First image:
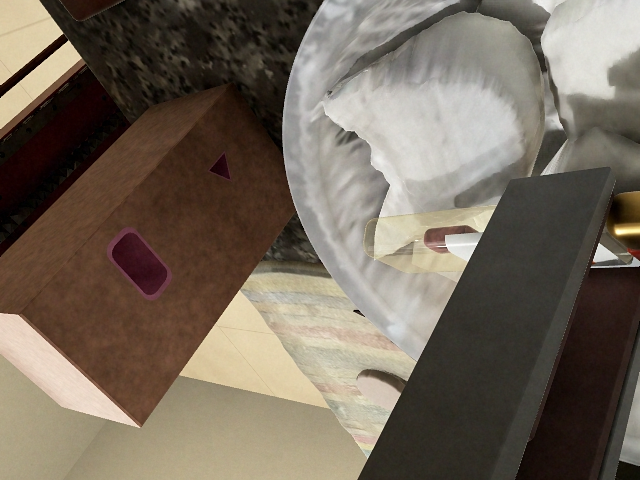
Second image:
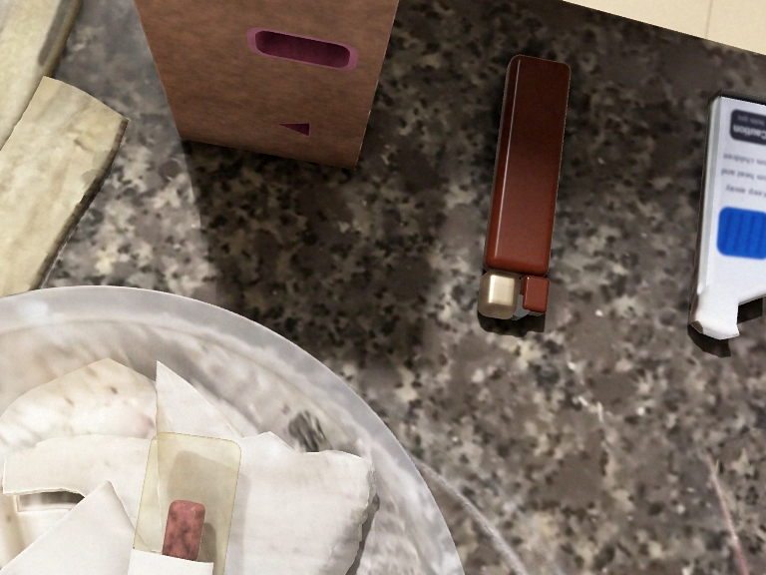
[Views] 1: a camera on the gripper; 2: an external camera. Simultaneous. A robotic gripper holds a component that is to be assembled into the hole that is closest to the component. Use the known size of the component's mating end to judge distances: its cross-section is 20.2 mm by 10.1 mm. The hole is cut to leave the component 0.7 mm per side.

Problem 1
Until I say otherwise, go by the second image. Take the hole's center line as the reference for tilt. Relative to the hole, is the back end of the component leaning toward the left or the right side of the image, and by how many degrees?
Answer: Toward the right side, 2 degrees
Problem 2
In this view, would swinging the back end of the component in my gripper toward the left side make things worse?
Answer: No
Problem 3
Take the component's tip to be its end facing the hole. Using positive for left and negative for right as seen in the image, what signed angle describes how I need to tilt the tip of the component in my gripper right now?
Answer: -2°
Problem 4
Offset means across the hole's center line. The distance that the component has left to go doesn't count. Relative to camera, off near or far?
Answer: Far
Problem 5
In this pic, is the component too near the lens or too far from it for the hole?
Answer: Too far
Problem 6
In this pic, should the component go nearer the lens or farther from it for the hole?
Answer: Nearer
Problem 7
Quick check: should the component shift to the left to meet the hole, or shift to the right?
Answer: It should shift to the right.
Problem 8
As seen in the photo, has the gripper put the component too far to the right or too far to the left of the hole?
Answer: It has put it too far to the left.
